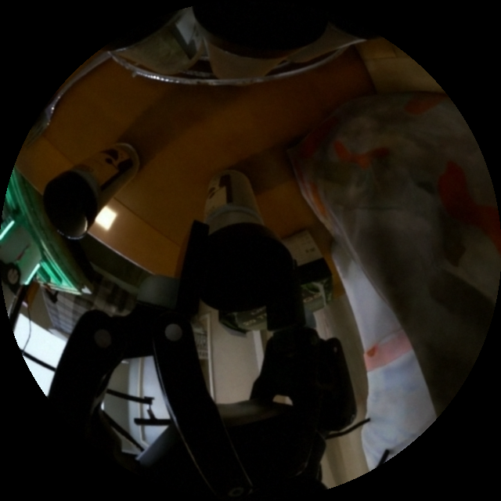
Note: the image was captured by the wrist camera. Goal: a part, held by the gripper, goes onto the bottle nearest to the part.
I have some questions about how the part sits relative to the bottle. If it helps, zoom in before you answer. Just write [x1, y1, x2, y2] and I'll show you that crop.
[130, 110, 340, 320]
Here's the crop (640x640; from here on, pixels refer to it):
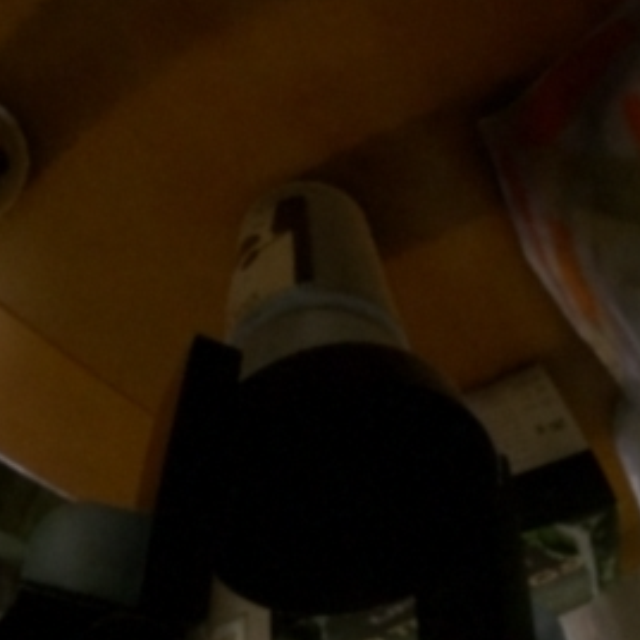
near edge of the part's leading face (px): (321, 343)
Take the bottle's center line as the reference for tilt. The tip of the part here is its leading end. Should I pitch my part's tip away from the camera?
No.
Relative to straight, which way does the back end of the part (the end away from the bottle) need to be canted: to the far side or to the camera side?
Far side
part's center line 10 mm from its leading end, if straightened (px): (345, 522)
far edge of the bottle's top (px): (325, 447)
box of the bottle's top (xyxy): [219, 297, 412, 448]
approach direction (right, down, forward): [-0.14, -0.70, 0.70]
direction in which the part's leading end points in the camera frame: [-0.25, -0.56, 0.79]
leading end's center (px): (338, 471)
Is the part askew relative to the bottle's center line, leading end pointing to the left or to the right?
left
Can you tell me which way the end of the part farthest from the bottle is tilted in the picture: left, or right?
Right
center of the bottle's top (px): (317, 381)
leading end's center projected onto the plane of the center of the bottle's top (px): (322, 341)
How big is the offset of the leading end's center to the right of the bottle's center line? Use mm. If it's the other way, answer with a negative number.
1.9
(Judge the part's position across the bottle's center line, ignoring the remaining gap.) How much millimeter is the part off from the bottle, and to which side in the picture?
1.9 mm to the right
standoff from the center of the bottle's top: 35.0 mm
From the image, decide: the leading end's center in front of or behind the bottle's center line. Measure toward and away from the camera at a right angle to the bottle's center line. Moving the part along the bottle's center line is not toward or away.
in front
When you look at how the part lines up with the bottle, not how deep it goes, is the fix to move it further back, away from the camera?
Yes
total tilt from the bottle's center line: 11.5 deg
